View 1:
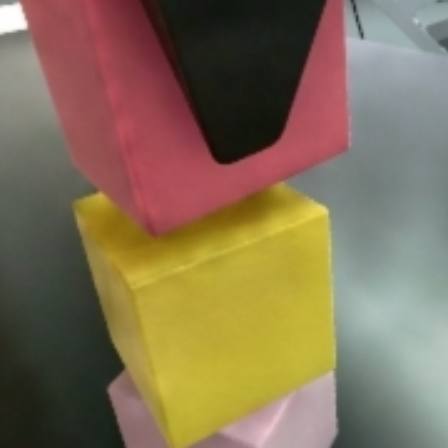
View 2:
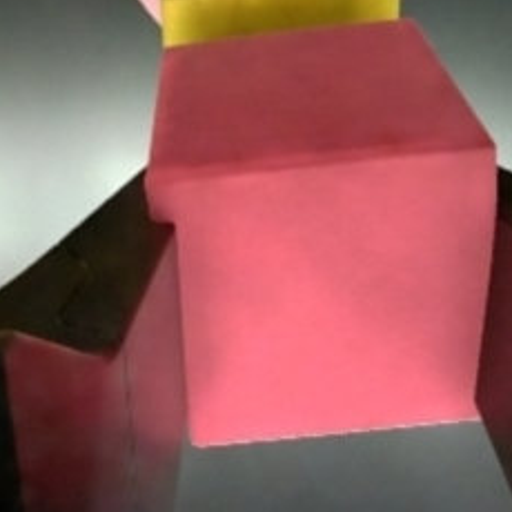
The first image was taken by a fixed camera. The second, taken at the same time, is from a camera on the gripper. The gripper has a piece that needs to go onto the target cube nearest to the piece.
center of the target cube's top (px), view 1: (189, 203)
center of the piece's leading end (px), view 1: (202, 161)
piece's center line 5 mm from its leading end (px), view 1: (197, 134)
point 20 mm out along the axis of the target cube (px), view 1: (168, 91)
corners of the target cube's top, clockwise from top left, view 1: (68, 200), (229, 149), (331, 207), (127, 287)
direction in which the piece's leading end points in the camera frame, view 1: [0.15, 0.84, 0.53]
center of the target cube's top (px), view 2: (282, 95)
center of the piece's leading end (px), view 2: (296, 142)
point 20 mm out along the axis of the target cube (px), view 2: (302, 171)
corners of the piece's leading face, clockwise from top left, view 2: (159, 42), (414, 14), (420, 232), (192, 255)
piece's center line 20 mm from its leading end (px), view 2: (313, 224)
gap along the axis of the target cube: 6 mm
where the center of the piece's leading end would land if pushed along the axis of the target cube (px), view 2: (290, 119)
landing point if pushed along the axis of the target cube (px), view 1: (208, 193)
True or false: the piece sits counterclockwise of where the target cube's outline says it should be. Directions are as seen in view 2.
True.
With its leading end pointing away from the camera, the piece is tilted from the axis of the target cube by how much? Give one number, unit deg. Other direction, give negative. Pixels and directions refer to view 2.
+3
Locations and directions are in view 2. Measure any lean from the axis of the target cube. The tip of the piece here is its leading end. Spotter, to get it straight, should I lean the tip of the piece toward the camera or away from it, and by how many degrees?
Toward the camera, 3°
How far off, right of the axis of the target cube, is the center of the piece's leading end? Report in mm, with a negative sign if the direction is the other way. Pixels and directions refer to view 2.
0
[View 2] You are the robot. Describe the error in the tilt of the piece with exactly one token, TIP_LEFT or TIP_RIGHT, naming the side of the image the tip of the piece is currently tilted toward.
TIP_RIGHT
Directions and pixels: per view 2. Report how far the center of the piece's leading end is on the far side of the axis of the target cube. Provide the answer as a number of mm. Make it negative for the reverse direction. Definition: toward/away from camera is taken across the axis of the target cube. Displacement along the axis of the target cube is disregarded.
+4
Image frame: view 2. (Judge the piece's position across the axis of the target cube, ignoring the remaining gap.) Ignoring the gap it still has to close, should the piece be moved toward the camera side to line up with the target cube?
Yes
